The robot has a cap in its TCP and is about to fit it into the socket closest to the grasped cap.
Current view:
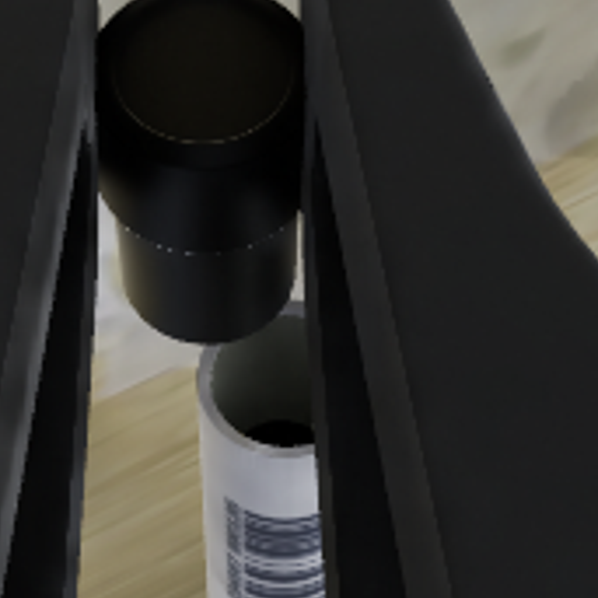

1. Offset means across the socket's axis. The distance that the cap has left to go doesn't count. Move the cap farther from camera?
Yes
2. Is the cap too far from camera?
No
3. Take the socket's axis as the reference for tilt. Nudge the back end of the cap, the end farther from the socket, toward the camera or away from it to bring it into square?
Away from it
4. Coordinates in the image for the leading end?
(208, 271)
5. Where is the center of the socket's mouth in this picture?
(286, 375)
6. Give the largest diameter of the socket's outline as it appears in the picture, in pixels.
155
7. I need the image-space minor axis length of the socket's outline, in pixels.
137
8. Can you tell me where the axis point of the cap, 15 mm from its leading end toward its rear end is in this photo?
(205, 150)
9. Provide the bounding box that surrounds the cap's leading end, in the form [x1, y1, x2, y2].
[121, 196, 296, 349]
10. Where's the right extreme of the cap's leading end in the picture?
(296, 271)
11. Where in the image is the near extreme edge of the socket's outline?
(288, 446)
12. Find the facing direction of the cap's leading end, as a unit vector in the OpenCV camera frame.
[-0.02, 0.53, 0.84]
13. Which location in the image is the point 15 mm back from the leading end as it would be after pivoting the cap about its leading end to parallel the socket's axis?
(204, 144)
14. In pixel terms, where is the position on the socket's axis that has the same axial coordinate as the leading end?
(291, 223)
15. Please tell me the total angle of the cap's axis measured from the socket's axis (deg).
2
